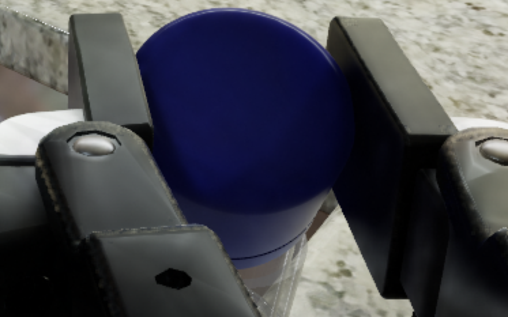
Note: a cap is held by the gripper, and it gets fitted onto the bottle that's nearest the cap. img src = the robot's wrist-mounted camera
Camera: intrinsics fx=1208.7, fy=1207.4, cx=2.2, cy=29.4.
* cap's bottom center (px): [214, 172]
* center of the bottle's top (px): [219, 228]
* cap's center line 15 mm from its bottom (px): [232, 121]
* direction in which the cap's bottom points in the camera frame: [-0.01, 0.55, 0.84]
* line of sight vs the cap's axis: 28°
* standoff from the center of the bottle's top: 8.3 mm
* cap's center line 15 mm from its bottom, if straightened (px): [233, 83]
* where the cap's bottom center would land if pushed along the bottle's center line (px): [205, 218]
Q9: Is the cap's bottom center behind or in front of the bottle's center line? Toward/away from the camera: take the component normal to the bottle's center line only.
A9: behind
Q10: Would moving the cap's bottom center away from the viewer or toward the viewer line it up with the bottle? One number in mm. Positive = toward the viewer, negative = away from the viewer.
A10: +1.7
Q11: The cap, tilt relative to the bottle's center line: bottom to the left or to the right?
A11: left
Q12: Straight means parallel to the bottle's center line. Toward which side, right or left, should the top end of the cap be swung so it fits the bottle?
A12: left
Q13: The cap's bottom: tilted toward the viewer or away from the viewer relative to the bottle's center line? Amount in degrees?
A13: away, 27°
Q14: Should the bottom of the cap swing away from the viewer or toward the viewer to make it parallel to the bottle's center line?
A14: toward
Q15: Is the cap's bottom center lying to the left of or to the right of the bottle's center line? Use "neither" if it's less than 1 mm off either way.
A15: left
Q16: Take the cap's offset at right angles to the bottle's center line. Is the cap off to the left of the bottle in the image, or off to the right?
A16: It's off to the left.
